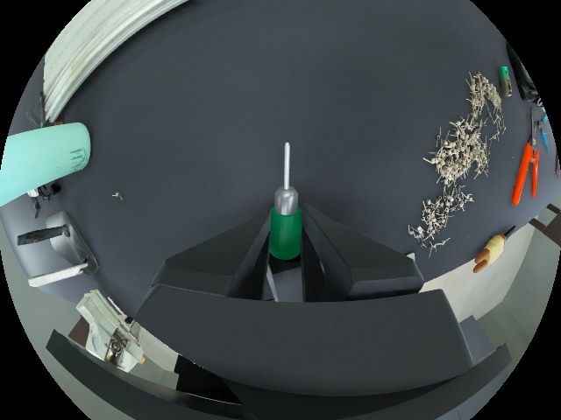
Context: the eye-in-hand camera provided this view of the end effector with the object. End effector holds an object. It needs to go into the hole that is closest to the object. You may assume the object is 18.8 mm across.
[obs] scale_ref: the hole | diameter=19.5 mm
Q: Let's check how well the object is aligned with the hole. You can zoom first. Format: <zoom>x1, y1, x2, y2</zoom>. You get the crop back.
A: <zoom>220, 120, 370, 270</zoom>
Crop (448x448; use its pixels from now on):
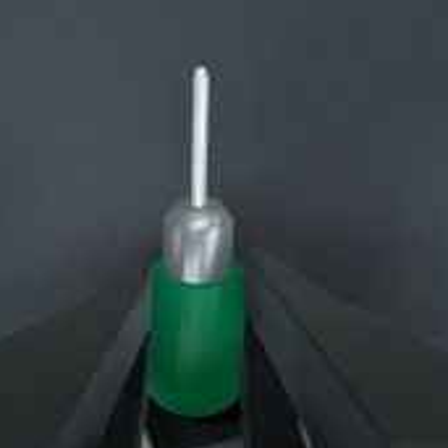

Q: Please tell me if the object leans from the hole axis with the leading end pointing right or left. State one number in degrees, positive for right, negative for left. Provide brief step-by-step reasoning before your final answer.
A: Leading end at [194, 389]
50 mm back along its center line: [200, 140]
If it were straight, that would be at [155, 140]
The difference has a component of 43.6 px right
At about 6.08 px/mm, that's 43.6 / 6.08 = 7.2 mm
Its back end leans asin(7.2 / 50) = 8° that way, so its leading end points left
=> -8

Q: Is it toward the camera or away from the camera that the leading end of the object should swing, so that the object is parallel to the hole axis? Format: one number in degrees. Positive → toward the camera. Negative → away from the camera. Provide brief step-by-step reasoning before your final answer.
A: If it were straight, the object would be seen about 56° from end-on
It's seen about 52° from end-on
Its back end leans 56 - 52 = 4° toward the camera, so its leading end points away from the camera
=> 4

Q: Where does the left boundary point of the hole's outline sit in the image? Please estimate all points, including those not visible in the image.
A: [172, 400]

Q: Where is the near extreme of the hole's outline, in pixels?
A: [226, 423]

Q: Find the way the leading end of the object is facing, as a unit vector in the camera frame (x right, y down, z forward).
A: [-0.01, 0.90, 0.43]

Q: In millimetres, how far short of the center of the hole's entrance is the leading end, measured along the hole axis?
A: 1.4 mm

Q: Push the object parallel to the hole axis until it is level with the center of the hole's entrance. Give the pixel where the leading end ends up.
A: [195, 395]

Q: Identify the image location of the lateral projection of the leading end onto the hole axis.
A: [220, 387]
